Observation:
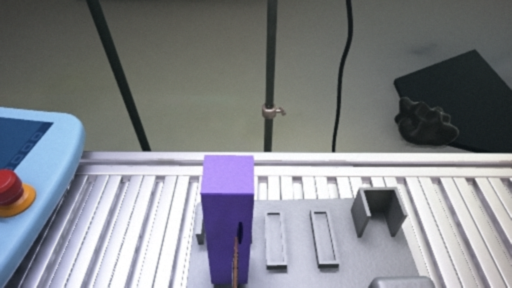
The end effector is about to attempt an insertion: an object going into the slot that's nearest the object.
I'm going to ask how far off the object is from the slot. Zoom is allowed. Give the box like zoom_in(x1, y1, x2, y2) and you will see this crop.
zoom_in(190, 188, 290, 288)
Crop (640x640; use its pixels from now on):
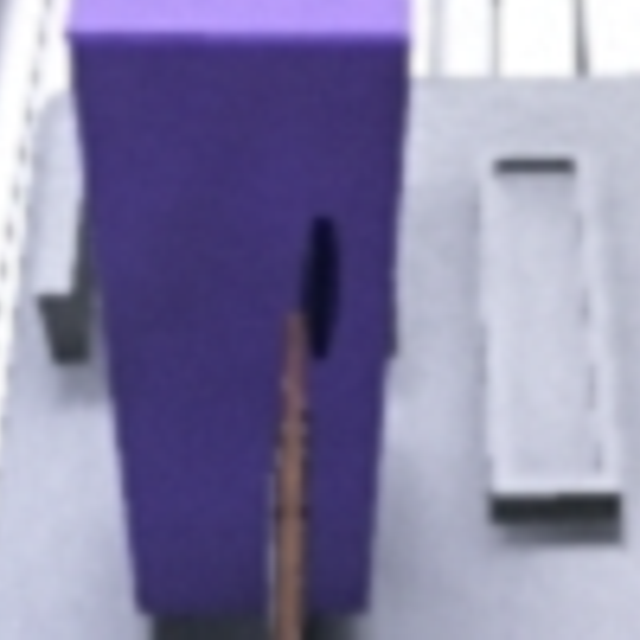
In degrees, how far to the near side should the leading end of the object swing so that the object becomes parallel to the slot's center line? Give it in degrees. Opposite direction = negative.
21
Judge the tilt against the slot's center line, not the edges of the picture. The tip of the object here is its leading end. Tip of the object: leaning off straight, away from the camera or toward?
Away
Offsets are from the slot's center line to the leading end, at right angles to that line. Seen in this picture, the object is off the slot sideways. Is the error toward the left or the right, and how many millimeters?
Toward the left, 3 mm
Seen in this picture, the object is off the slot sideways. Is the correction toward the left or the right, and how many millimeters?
Toward the right, 3 mm
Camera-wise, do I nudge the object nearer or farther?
farther
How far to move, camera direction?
3 mm away from the camera.
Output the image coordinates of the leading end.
(294, 430)
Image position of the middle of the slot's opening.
(320, 292)
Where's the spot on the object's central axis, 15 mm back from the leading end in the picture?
(291, 546)
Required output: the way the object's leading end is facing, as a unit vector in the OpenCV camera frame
[-0.04, -0.43, 0.90]
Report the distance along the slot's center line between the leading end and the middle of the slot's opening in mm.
17 mm
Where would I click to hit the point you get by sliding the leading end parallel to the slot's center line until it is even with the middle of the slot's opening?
(296, 279)
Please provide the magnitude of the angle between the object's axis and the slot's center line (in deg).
21°
